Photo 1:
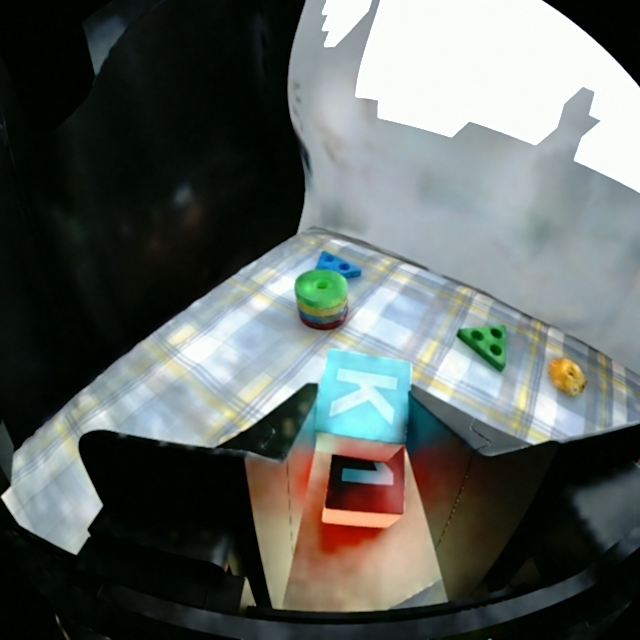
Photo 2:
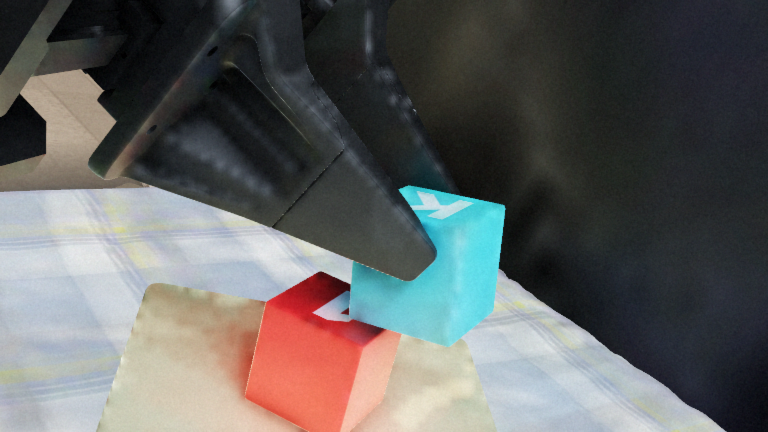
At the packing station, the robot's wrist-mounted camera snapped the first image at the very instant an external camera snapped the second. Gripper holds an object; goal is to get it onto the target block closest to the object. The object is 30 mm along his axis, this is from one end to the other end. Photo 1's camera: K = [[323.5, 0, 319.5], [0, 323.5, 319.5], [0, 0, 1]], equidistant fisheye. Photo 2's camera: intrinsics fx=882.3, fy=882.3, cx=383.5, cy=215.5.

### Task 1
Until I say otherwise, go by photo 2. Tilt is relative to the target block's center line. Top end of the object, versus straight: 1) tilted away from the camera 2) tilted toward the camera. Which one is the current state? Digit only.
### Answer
1
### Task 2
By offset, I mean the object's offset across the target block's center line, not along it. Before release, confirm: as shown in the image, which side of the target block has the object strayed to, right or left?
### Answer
Right
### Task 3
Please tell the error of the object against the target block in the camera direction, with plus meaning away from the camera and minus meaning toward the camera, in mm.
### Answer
-0.7 mm
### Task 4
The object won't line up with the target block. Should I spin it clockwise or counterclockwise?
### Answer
Spin it 4° counterclockwise.
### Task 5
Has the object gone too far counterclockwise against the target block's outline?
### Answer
No
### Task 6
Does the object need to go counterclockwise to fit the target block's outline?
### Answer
Yes
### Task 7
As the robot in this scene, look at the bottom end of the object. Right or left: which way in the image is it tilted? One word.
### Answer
right
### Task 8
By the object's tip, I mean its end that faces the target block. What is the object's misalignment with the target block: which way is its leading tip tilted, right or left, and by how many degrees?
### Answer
Right, 10 degrees
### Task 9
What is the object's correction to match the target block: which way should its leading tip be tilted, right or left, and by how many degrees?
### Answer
Left, 10 degrees
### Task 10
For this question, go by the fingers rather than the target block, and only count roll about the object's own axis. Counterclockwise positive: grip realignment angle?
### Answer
+10°
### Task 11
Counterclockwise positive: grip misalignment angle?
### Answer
-10°
